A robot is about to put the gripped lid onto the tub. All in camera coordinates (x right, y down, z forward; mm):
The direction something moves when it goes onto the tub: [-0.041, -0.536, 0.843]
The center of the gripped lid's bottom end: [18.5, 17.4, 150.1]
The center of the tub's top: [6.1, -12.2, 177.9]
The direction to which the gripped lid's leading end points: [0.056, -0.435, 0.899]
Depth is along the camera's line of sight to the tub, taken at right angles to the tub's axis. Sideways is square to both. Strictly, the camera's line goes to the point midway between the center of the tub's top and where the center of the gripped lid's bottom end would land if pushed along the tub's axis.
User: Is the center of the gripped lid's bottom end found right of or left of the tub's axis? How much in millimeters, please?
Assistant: right, 8.6 mm
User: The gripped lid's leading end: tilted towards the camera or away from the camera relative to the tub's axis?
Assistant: away
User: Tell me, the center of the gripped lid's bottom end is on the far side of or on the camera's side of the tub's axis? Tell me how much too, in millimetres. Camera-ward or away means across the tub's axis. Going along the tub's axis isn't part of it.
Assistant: far side, 12.0 mm
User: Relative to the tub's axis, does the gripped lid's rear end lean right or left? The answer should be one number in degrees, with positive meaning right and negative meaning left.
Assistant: -4.2
